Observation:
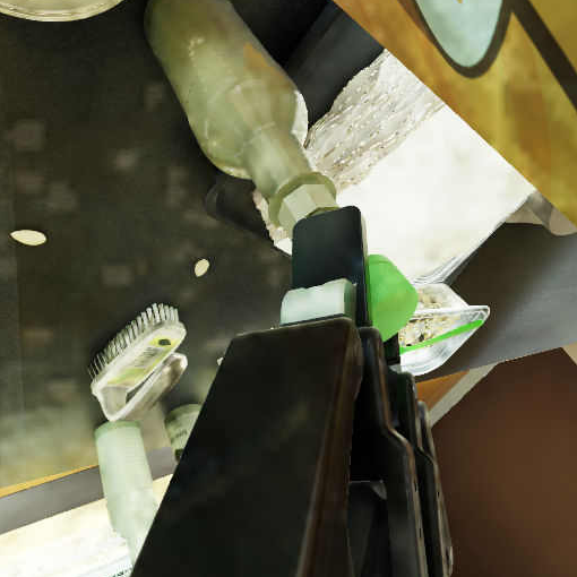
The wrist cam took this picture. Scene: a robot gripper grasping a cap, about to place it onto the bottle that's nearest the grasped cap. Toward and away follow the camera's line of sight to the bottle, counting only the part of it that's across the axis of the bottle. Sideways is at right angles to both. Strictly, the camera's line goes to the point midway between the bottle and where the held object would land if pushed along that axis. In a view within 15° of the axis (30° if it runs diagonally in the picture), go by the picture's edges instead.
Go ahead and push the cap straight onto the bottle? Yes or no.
No. Tilt the cap's tail end 5 degrees left, pivoting on its leading end. Move the cap 0.9 mm toward the camera. Then push it straight on.
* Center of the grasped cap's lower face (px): [356, 285]
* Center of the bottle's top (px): [319, 230]
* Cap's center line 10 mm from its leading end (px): [374, 308]
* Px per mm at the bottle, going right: 3.0

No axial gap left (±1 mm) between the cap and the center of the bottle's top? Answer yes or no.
No
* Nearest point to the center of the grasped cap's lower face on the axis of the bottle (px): [354, 285]
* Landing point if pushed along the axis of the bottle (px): [321, 231]
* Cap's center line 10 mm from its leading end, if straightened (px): [371, 310]
